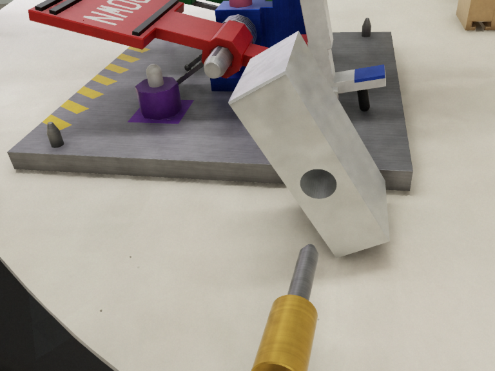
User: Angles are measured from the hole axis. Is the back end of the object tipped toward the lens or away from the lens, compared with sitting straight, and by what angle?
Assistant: Toward the lens, 7.7°

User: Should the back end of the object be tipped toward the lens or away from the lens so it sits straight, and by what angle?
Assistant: Away from the lens, 7.7°

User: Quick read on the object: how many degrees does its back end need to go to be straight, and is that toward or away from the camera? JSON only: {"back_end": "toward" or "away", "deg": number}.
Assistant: {"back_end": "away", "deg": 7.7}

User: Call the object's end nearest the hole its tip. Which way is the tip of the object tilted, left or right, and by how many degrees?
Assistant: Right, 4.1 degrees

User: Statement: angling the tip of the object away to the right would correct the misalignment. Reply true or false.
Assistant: false
